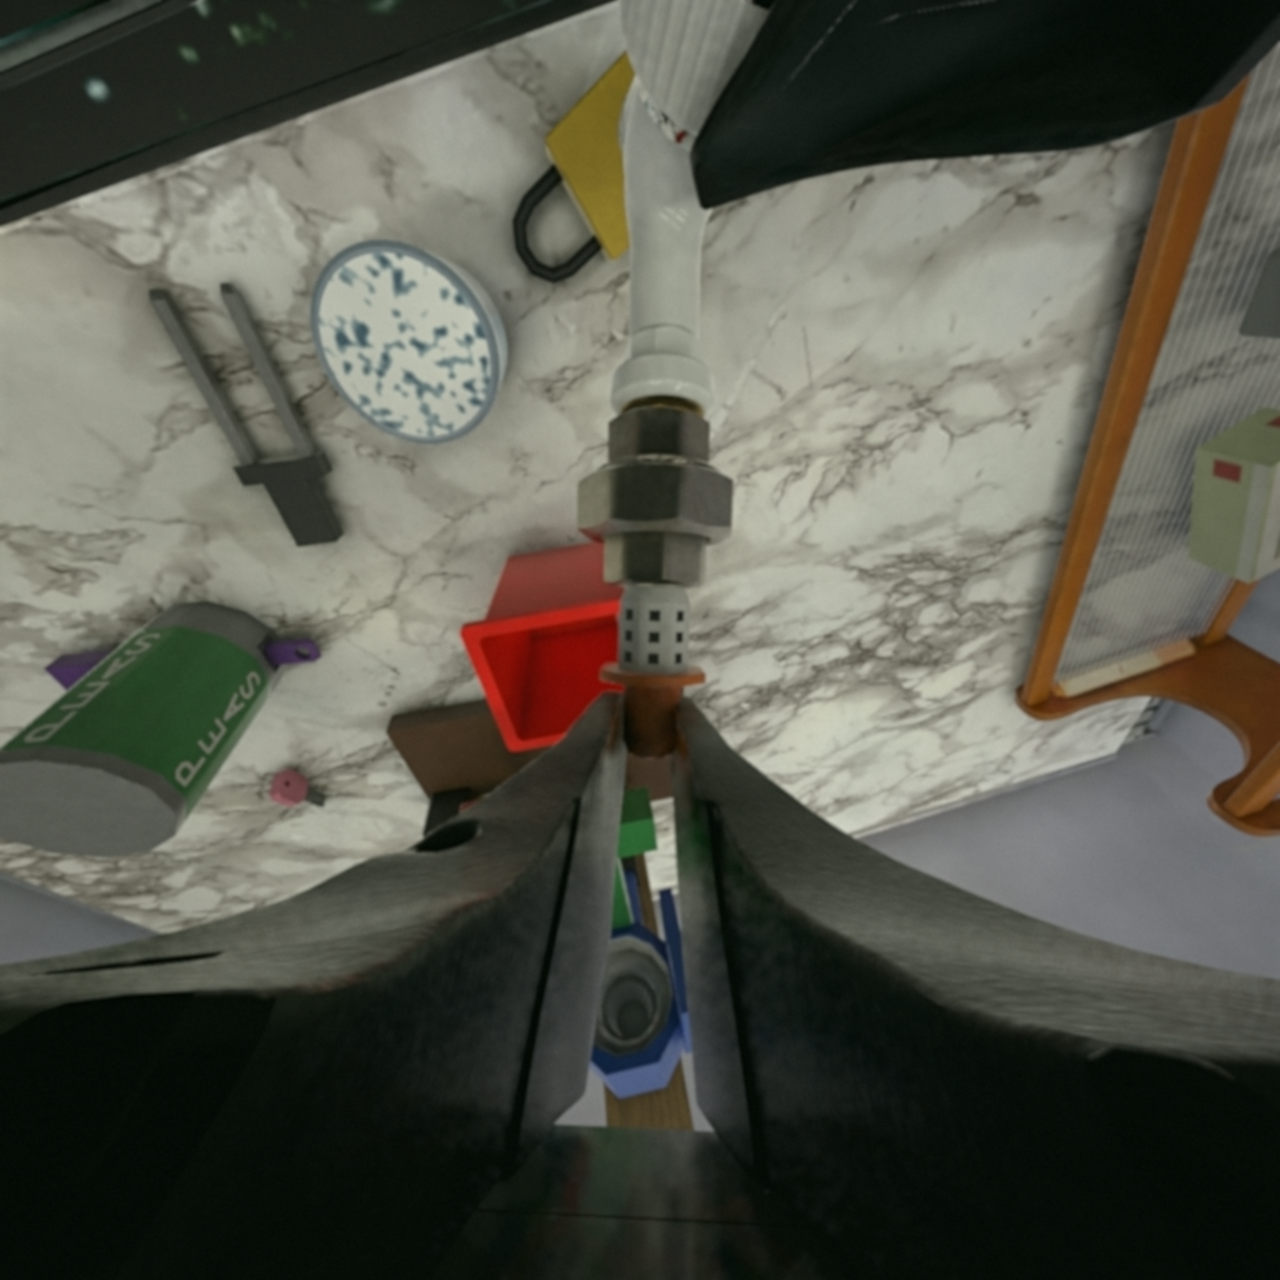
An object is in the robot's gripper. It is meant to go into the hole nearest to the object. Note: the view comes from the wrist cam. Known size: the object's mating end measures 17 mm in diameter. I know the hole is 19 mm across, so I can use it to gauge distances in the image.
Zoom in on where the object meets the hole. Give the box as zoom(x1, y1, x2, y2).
zoom(510, 490, 820, 800)
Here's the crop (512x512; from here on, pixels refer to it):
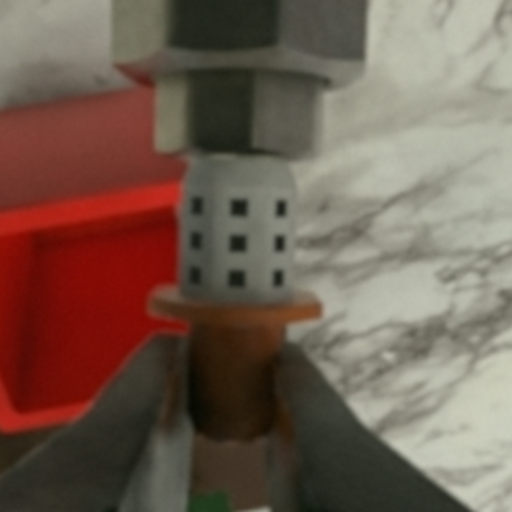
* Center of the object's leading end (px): (240,159)
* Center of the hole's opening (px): (239,159)
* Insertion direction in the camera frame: [0.02, -1.00, -0.07]
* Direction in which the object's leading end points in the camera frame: [0.03, -1.00, -0.09]
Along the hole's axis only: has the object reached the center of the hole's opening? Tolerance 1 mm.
Yes
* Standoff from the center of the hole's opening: 0.6 mm
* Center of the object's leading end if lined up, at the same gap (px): (239,162)
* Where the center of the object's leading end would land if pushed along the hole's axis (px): (240,155)
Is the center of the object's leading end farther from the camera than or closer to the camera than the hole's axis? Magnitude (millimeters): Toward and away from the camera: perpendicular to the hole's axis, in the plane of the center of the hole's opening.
Unclear from this view: somewhere between 30.0 mm closer and 7.0 mm closer. I'd look again from closer, or from another side.
